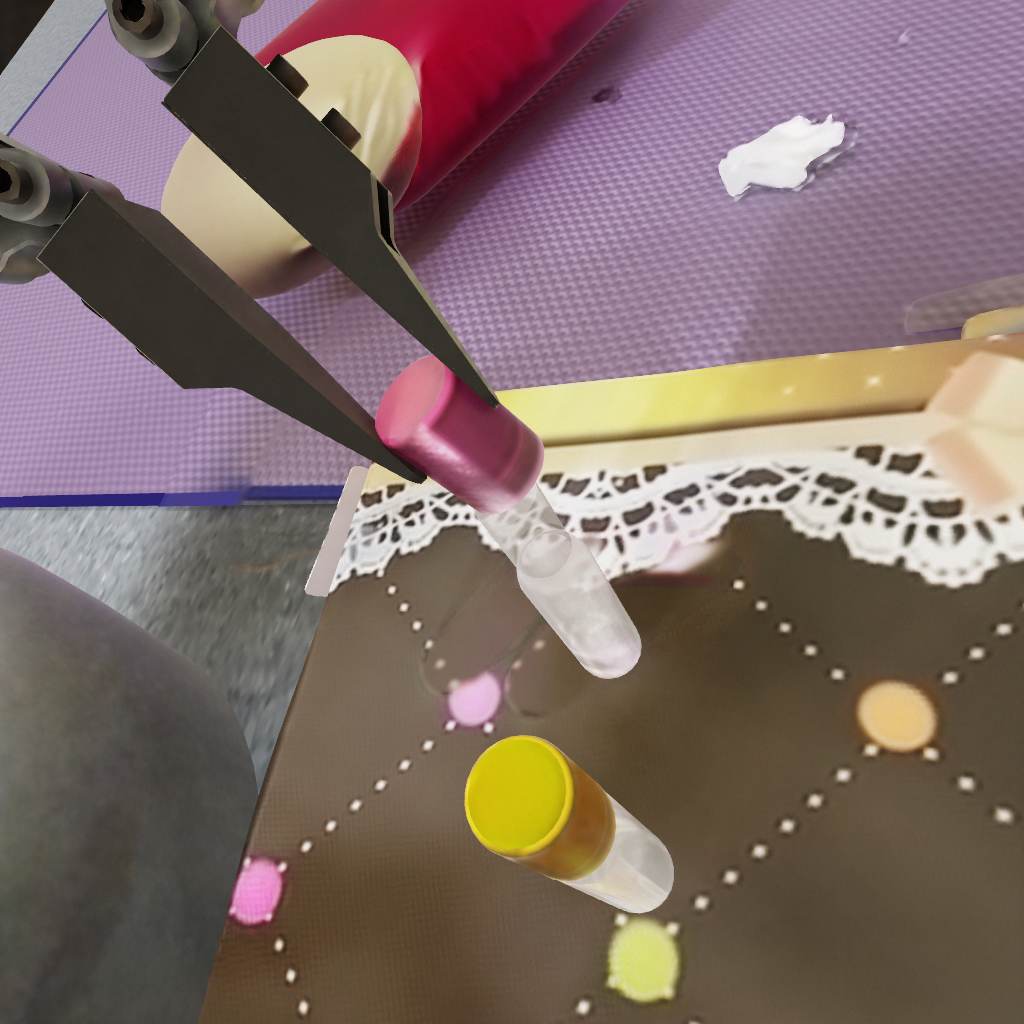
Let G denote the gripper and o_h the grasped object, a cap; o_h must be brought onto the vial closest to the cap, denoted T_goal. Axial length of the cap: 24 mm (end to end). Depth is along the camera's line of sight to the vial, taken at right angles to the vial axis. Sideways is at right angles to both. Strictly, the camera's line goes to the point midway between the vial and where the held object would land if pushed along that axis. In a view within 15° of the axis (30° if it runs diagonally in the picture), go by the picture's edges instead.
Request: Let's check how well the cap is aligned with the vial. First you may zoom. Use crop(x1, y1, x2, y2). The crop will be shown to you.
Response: crop(360, 310, 630, 580)
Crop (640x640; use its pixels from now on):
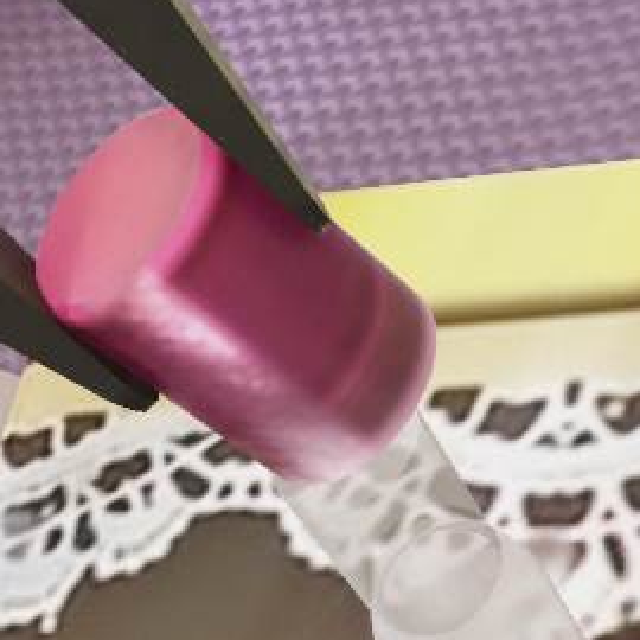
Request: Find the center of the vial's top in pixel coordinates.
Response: x=342, y=440
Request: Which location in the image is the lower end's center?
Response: x=345, y=383
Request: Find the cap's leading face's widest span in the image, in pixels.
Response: 229 px
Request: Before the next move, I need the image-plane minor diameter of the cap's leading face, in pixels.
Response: 138 px
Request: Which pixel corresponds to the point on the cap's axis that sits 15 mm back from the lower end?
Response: x=206, y=275
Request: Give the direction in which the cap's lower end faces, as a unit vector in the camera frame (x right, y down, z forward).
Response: [0.62, 0.46, 0.63]
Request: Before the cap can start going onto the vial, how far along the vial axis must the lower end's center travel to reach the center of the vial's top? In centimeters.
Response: 0.63 cm
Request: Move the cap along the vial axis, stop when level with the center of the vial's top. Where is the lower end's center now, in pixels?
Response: x=375, y=429
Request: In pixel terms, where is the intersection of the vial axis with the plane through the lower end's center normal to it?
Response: x=310, y=395
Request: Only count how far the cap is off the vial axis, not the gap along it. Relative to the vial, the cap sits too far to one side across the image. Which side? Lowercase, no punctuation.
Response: right
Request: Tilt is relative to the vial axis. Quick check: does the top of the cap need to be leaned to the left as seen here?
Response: No.
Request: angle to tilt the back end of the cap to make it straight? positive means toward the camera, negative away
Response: +10.7°
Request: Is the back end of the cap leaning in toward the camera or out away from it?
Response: away
